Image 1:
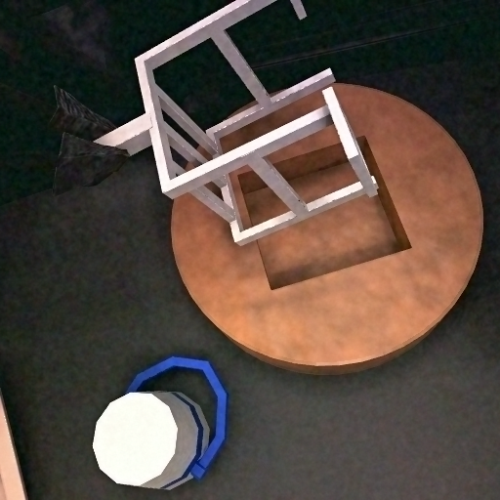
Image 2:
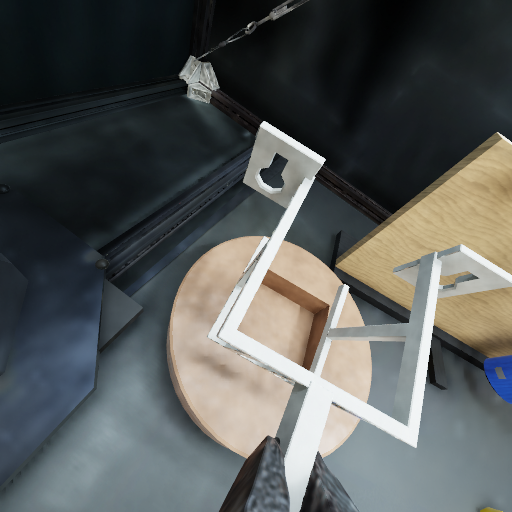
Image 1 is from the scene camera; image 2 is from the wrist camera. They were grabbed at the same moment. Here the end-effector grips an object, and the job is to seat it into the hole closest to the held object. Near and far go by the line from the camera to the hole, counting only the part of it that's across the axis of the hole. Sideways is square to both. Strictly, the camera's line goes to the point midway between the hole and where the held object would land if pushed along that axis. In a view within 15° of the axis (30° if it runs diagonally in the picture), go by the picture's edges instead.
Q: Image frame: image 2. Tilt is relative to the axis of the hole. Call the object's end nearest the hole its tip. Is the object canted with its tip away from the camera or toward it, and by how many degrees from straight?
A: Tip away from the camera, 13°

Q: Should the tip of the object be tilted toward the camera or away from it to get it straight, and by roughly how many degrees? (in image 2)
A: Toward the camera, 13°

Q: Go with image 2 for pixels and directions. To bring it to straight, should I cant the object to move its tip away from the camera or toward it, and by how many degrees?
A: Tip toward the camera, 13°

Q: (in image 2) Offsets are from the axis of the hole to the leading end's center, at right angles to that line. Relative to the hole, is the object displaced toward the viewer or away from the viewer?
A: Toward the viewer

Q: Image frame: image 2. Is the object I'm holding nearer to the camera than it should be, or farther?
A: It's nearer than it should be.

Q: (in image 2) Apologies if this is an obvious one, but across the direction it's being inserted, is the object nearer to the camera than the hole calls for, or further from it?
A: nearer

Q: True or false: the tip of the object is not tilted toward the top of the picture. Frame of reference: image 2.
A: False

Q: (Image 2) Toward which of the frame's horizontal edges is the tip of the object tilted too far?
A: Toward the top edge
